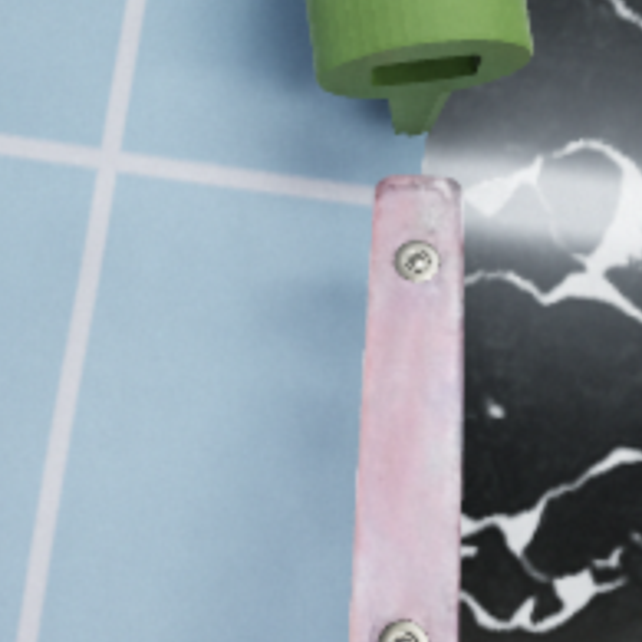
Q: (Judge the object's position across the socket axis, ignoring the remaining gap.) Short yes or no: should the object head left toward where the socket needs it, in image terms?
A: No
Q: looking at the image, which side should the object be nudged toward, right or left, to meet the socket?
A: right
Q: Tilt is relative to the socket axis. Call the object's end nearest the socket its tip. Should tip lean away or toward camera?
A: toward
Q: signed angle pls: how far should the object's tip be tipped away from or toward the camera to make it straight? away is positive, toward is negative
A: -20°
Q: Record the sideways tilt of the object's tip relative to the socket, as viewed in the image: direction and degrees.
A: Right, 9°
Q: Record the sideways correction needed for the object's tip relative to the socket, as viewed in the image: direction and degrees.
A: Left, 9°
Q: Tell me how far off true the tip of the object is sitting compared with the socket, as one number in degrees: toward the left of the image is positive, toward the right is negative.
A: -9°
